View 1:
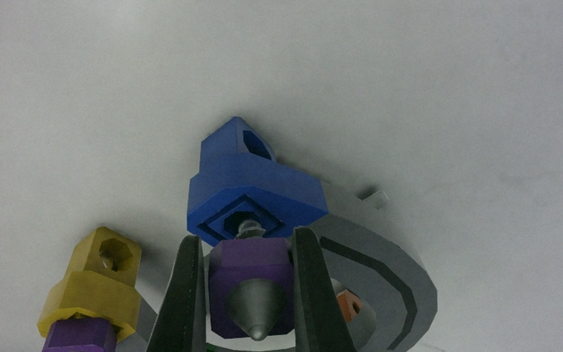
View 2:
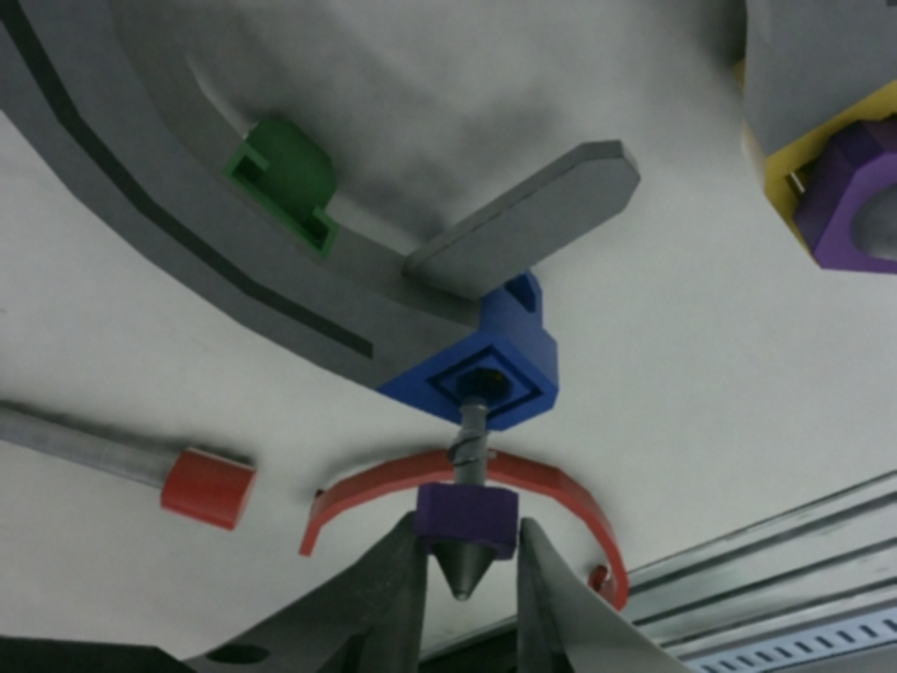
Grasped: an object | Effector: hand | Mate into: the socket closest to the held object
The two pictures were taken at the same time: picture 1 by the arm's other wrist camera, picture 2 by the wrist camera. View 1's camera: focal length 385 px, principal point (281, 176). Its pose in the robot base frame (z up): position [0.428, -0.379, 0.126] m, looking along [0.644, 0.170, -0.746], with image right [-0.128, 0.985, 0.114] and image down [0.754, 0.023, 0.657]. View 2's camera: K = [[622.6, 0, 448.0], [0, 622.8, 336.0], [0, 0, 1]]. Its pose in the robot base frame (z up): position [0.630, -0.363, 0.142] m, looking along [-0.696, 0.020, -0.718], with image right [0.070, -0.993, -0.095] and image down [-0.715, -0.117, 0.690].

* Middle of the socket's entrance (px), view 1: (243, 226)
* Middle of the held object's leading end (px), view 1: (249, 225)
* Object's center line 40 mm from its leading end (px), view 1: (257, 322)
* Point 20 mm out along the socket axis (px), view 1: (245, 280)
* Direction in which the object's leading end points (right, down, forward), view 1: [-0.12, -0.41, 0.91]
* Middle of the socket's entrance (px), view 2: (484, 387)
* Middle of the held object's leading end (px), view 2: (475, 399)
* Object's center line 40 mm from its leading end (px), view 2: (462, 579)
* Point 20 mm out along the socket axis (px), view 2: (479, 458)
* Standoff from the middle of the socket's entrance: 1.9 mm
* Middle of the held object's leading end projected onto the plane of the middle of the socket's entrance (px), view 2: (475, 393)
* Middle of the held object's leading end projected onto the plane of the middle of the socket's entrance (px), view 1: (249, 220)
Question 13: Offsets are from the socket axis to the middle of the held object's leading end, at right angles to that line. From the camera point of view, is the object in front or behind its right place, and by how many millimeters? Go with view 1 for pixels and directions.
In front, 2.4 mm
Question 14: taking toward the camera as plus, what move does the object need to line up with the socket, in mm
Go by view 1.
-2.4 mm
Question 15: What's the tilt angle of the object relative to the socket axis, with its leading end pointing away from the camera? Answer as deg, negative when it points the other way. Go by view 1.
17.1
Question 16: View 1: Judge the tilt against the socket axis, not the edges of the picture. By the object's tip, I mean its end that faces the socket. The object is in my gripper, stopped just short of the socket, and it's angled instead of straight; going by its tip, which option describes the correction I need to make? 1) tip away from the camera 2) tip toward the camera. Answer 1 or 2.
2
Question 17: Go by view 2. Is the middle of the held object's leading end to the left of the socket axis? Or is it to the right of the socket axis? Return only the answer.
Left
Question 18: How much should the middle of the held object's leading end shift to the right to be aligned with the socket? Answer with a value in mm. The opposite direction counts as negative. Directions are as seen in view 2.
1.9
